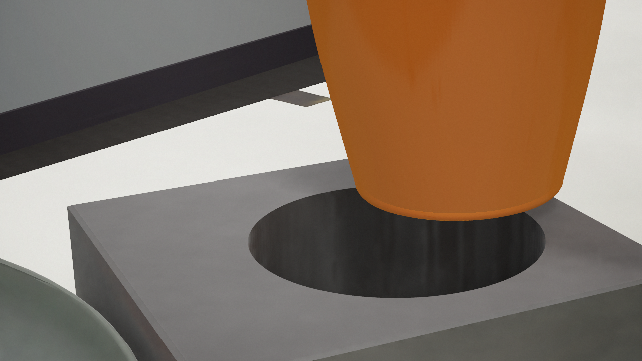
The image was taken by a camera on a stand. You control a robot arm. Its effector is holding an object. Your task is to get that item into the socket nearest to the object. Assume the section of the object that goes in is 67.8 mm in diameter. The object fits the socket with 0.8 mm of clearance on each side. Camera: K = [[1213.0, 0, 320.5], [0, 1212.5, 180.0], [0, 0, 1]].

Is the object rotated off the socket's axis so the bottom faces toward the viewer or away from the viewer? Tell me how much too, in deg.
0.3 degrees toward
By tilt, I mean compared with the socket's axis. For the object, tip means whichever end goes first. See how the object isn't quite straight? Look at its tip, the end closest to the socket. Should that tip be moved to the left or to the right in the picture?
Left
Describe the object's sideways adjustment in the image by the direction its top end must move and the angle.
Right, 1.7°
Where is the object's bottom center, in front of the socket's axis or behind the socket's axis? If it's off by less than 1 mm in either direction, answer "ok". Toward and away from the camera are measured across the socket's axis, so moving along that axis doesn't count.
Behind
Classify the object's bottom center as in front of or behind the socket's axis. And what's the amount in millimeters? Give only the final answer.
25 mm behind
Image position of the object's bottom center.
(458, 186)
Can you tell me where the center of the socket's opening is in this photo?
(395, 235)
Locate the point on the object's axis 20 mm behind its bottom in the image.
(457, 109)
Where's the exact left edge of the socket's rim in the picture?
(249, 233)
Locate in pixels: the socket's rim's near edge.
(391, 298)
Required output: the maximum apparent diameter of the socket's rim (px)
297
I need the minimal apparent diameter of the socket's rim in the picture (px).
112
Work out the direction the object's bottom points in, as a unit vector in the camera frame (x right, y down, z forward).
[0.05, 0.94, 0.33]
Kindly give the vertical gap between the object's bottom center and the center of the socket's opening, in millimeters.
3
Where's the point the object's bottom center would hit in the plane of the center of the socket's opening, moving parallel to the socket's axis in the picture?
(458, 197)
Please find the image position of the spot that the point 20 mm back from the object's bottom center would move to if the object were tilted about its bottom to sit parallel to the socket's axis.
(459, 110)
